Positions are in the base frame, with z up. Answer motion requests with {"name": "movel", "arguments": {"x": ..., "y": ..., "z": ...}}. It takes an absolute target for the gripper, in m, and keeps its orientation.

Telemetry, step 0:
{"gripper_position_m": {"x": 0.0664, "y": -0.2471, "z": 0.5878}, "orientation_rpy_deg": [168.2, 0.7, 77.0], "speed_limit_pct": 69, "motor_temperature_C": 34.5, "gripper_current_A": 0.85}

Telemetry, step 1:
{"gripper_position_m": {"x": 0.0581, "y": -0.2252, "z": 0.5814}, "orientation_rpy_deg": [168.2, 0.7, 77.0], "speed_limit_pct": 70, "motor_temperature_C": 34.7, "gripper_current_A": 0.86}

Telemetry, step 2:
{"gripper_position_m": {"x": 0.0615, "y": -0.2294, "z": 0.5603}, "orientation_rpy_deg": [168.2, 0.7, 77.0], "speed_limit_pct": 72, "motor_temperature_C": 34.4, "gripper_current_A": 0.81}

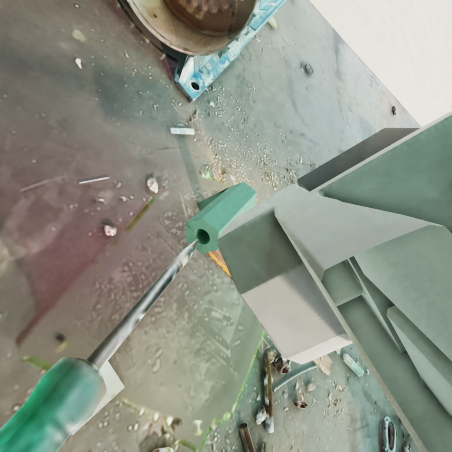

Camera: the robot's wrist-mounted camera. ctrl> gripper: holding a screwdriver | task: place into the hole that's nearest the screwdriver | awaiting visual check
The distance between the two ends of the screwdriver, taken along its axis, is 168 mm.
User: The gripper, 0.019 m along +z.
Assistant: {"name": "movel", "arguments": {"x": 0.0615, "y": -0.2294, "z": 0.5793}}
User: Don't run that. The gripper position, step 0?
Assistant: {"x": 0.0664, "y": -0.2471, "z": 0.5878}
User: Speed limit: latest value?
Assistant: 72%
